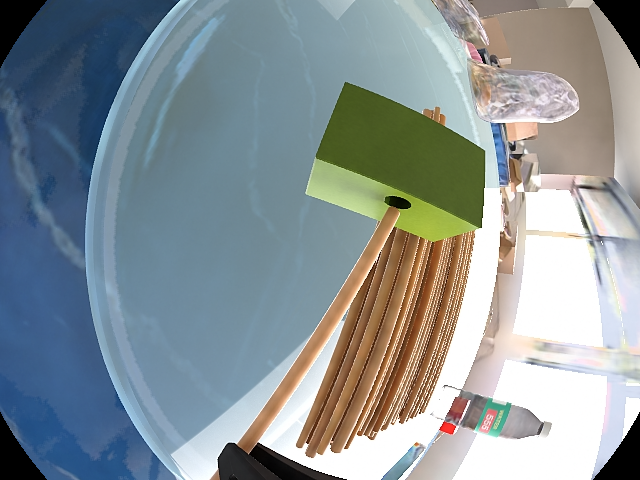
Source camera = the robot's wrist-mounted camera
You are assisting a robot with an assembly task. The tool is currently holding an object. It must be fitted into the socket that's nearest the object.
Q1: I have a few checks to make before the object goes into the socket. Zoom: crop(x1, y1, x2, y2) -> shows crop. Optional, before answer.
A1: crop(330, 190, 430, 290)
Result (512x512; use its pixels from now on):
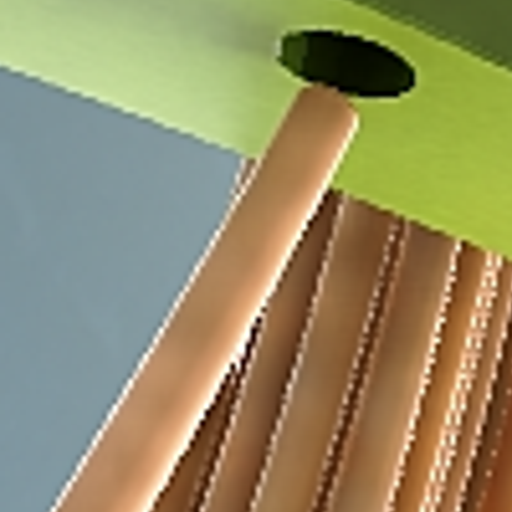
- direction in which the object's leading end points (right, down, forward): [0.52, -0.85, 0.13]
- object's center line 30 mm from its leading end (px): (137, 448)
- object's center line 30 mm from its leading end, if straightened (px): (232, 487)
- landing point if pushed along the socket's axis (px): (340, 65)
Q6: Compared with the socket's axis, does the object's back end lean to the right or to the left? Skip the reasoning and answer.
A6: left
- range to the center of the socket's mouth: 9.9 cm
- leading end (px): (332, 97)
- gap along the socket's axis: 2.7 mm
